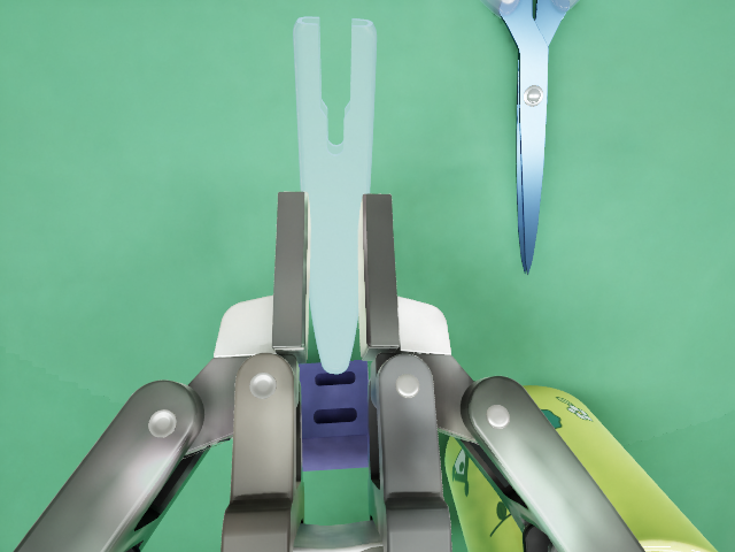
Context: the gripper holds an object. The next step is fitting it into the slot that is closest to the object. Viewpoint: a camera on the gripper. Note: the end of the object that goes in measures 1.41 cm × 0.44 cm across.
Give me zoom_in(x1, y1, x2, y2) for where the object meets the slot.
zoom_in(260, 280, 390, 410)
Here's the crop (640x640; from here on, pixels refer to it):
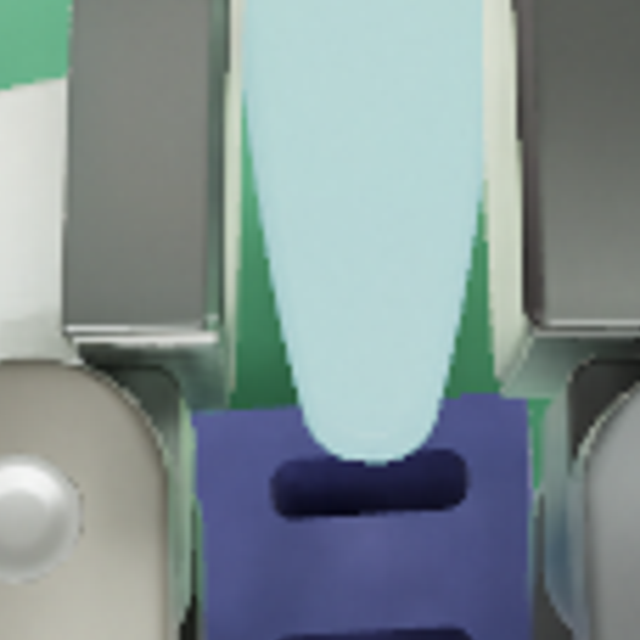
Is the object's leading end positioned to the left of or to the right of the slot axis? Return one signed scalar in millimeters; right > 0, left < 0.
0.5
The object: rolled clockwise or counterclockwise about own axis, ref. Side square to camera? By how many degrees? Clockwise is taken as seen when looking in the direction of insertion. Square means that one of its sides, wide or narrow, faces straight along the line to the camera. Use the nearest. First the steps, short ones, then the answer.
Across its leading end, its midline runs from [330, 451] to [410, 452]
Square to the camera, that would run from [330, 452] to [410, 451]
So it's rolled about 2° clockwise
Answer: Clockwise, 2°
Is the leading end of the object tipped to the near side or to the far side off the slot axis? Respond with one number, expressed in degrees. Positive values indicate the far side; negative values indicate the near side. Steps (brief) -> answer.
Leading end at [370, 451]
30 mm back along its center line: [370, 179]
If it were straight, that would be at [327, 210]
The difference has a component of 24.5 px to the far side
At about 12.27 px/mm, that's 24.5 / 12.27 = 2.0 mm
Its rear end leans asin(2.0 / 30) = 4° that way, so its leading end points to the near side
Answer: -4
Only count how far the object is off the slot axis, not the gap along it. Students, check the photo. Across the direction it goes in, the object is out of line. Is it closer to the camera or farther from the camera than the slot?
Farther
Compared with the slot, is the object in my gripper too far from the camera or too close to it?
It's too far from the camera.
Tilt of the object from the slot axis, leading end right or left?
Left
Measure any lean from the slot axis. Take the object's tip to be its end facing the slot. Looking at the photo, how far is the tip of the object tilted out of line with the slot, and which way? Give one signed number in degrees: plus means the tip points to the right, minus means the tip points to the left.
-6°
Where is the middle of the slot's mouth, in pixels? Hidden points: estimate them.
[369, 484]
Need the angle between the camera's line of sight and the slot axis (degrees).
30°
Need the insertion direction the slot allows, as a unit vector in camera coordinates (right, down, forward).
[0.04, 0.68, 0.74]
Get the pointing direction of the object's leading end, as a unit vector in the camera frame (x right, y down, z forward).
[-0.05, 0.74, 0.67]
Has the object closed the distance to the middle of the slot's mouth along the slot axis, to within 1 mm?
Yes
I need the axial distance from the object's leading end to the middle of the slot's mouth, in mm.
0.6 mm
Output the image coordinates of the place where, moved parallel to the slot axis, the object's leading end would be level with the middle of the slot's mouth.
[371, 456]
